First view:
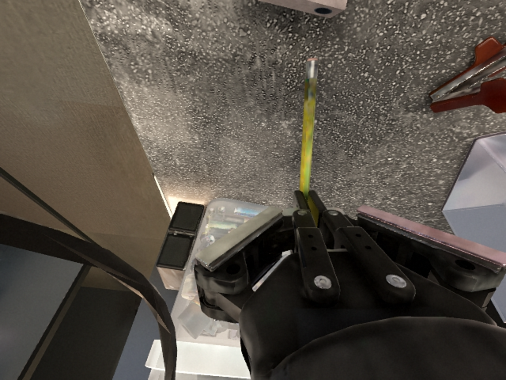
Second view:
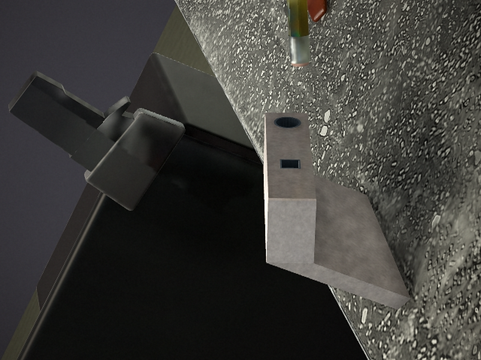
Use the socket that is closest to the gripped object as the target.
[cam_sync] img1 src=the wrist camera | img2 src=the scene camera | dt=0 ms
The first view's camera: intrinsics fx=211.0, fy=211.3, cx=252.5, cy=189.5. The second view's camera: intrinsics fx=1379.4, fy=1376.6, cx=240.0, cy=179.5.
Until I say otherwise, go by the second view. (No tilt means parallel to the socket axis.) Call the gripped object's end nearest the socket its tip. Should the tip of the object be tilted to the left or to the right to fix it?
The tip should be tilted to the left.
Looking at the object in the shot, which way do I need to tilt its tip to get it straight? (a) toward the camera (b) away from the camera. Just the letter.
b
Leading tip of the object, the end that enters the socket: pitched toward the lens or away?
Toward the lens
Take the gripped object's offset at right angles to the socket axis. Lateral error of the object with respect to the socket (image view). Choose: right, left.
Right
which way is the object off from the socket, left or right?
right
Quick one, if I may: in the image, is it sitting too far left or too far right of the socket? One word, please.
right
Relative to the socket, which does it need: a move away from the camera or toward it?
toward
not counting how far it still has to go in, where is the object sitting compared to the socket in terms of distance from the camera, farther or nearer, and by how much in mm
farther, 1.5 mm
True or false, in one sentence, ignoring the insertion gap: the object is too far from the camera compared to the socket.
True, it is too far from the camera.
